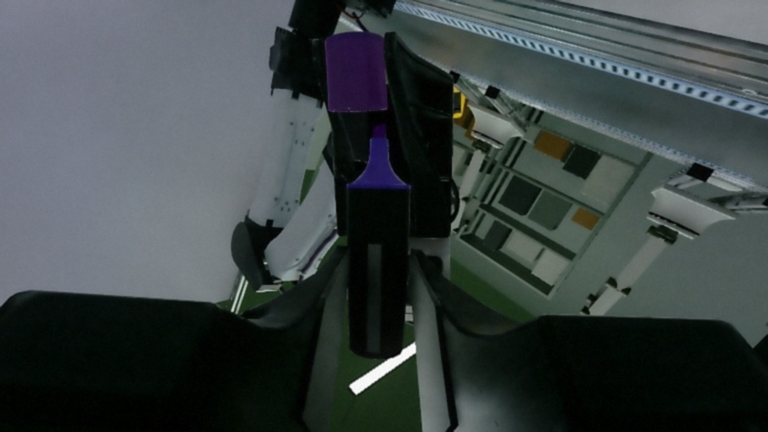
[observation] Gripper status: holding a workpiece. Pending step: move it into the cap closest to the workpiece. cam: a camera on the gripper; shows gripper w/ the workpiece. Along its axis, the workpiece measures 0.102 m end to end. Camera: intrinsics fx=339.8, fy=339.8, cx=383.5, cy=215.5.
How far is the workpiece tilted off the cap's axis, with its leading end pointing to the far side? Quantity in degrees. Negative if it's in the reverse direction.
8

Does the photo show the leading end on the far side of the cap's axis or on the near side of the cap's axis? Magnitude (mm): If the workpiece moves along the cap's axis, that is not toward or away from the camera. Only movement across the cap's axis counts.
Unclear from this view: somewhere between 27.0 mm to the near side and 8.0 mm to the near side. I'd look again from closer, or from another side.

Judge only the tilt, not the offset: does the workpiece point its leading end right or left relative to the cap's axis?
Right

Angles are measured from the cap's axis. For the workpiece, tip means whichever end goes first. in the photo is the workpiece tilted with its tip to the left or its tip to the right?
right

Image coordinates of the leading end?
(379, 123)

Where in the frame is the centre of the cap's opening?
(358, 109)

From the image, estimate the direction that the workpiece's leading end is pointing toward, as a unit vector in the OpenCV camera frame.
[0.02, -1.00, -0.07]

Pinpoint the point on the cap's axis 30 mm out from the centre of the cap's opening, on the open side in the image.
(361, 175)

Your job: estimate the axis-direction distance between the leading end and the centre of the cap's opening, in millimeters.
7.1 mm

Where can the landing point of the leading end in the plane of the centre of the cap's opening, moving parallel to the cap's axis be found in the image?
(379, 106)

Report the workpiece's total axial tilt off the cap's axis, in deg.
8°
